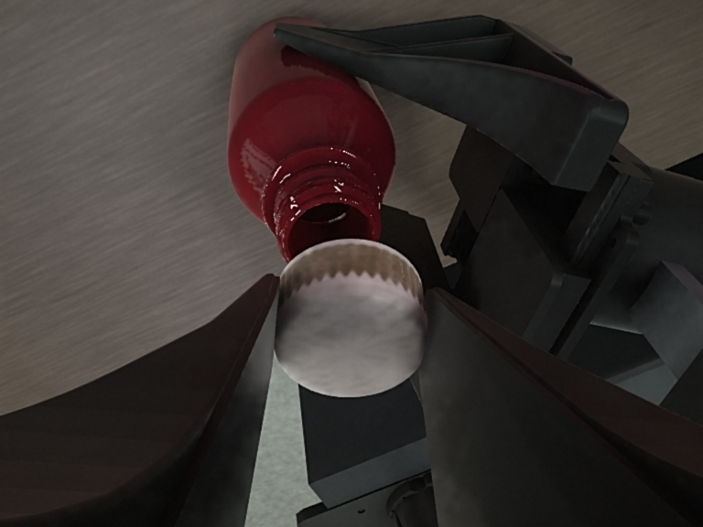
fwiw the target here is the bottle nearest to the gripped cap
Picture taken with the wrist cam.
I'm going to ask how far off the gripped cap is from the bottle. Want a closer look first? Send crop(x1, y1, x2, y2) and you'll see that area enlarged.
crop(220, 80, 520, 380)
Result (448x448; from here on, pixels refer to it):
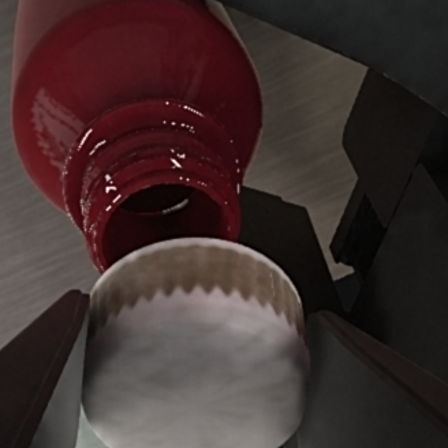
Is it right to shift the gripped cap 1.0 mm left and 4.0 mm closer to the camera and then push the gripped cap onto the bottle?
No. That move goes the wrong way. Tilt the gripped cap's rear end 7° right and 4° closer to the camera, pivoting on its leading end. Move the gripped cap 1.0 mm left and 4.0 mm farther from the camera. Then push it straight on.
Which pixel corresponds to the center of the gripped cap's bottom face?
(193,323)
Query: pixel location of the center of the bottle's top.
(166,240)
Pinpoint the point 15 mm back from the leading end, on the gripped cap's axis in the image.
(196,404)
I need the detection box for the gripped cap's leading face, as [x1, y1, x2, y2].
[84, 236, 302, 398]
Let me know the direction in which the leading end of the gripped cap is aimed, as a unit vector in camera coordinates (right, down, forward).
[-0.03, -0.63, 0.78]
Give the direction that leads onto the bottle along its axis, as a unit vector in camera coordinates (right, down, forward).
[-0.15, -0.55, 0.82]
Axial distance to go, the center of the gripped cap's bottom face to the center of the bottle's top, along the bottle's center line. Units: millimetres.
29.0 mm
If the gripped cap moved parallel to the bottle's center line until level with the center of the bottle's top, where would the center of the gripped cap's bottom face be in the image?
(168,219)
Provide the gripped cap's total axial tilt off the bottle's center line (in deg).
8°
